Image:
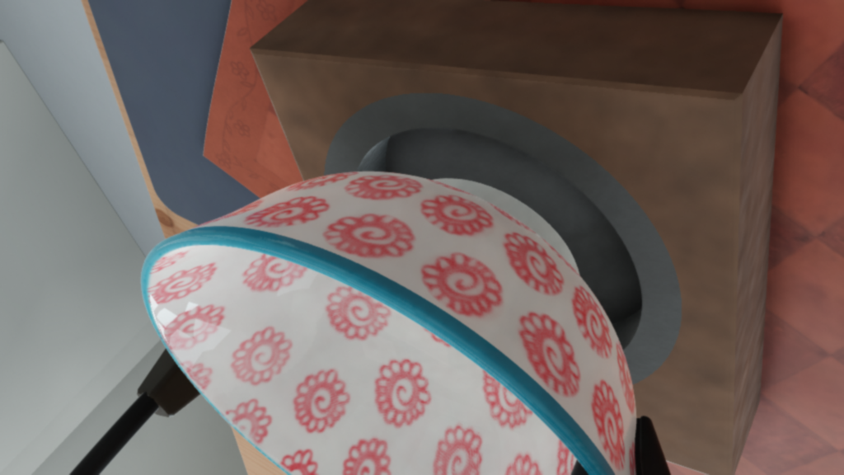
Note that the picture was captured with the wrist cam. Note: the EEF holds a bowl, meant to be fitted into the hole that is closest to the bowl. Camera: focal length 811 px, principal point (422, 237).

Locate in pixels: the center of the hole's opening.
(486, 260)

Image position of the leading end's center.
(488, 252)

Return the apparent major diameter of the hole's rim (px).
324 px

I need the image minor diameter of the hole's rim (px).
194 px

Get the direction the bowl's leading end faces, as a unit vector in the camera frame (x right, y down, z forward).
[0.49, -0.68, 0.54]

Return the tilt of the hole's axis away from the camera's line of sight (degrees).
54°

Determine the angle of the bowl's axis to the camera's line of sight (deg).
55°

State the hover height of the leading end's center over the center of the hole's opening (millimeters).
4.2 mm

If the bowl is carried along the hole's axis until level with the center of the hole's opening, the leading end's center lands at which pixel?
(496, 241)

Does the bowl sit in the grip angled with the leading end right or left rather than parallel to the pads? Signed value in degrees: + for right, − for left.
21

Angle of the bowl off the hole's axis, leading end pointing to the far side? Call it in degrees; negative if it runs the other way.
-2

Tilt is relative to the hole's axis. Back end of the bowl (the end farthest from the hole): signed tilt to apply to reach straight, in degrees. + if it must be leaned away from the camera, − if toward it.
-2°

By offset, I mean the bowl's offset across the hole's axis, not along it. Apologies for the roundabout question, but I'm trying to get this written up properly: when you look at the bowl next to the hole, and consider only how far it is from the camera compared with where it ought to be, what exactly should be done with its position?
Move it farther from the camera

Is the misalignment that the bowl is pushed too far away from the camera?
No

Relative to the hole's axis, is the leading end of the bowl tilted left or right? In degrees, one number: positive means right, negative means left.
-1

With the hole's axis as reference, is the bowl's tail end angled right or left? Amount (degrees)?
right, 1°
